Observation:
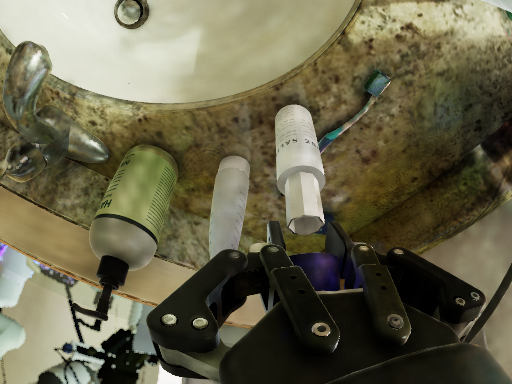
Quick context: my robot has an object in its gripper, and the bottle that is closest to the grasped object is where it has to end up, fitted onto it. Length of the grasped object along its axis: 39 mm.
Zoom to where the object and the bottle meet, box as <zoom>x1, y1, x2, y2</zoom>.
<zoom>260, 190, 370, 300</zoom>
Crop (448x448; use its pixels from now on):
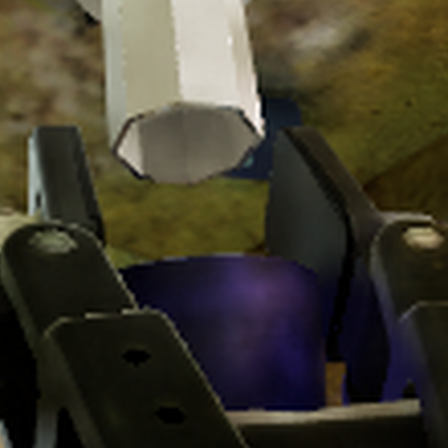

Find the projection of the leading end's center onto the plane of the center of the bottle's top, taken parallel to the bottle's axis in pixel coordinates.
[186, 158]

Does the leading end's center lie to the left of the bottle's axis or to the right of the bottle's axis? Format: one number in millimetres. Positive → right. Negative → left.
-0.2

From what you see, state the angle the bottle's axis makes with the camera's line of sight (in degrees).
56°

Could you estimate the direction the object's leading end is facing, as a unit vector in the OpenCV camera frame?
[0.02, -0.85, 0.52]

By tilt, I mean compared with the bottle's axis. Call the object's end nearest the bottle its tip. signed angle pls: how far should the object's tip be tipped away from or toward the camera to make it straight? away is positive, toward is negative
+10°

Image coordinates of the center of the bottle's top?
[187, 145]

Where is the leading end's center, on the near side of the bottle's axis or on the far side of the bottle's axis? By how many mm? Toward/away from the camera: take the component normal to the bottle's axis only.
far side, 3.7 mm

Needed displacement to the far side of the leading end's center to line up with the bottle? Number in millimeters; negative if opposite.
-3.7

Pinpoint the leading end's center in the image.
[198, 291]
